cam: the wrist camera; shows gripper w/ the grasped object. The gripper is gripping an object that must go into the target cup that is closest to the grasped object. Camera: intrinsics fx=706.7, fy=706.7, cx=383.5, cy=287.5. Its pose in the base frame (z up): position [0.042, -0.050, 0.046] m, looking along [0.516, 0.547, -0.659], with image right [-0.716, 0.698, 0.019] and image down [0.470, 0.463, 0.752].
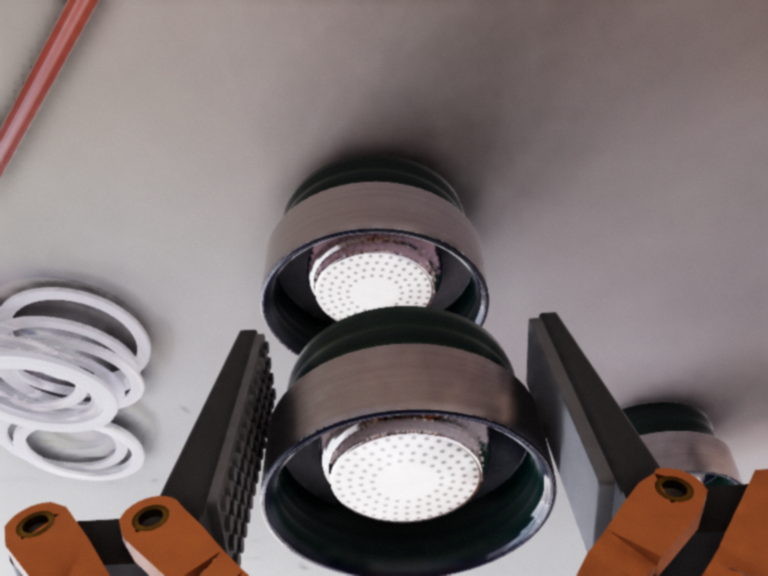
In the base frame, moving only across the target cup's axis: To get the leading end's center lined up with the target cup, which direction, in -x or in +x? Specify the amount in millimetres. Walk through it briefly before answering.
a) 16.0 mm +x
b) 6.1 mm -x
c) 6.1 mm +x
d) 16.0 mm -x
Move right ≈ -6.8 mm, along [-0.73, 0.68, 0.00]
Move away from the camera ≈ 1.6 mm, along [0.68, 0.73, 0.00]
x: -6.8 × -0.73 + 1.6 × 0.68 = 6.1 mm
Final answer: c
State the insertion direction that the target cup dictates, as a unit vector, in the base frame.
[0.00, 0.00, -1.00]
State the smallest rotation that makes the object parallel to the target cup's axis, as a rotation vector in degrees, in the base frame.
[-6, 7, 0]
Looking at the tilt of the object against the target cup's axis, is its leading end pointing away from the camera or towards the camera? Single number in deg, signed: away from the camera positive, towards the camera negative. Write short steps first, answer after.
If it were straight, the object would be seen about 57° from end-on
It's seen about 48° from end-on
Its back end leans 57 - 48 = 9° towards the camera, so its leading end points away from the camera
Final answer: +9
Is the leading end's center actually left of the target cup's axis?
No
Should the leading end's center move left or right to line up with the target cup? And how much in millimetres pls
Left, 6.8 mm
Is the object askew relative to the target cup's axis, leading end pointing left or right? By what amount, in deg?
Left, 1 degree
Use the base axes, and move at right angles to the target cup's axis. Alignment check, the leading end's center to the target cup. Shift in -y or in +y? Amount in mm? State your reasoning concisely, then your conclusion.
Move right ≈ -6.8 mm, along [-0.73, 0.68, 0.00]
Move away from the camera ≈ 1.6 mm, along [0.68, 0.73, 0.00]
y: -6.8 × 0.68 + 1.6 × 0.73 = -3.5 mm
Final answer: -y, 3.5 mm
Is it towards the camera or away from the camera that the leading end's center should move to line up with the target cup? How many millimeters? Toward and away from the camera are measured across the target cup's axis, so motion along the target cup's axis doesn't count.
Away, 1.6 mm
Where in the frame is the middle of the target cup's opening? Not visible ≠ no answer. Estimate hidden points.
[375, 311]
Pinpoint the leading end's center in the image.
[401, 386]
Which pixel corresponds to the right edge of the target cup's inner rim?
[483, 308]
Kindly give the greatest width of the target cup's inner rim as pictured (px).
217 px
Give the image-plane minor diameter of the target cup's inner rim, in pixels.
138 px
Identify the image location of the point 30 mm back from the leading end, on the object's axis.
[407, 480]
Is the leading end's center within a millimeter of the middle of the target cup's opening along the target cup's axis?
No
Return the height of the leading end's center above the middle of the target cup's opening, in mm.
28.0 mm
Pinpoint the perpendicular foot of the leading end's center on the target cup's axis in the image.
[376, 390]
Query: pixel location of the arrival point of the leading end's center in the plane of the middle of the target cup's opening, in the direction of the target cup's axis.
[397, 307]
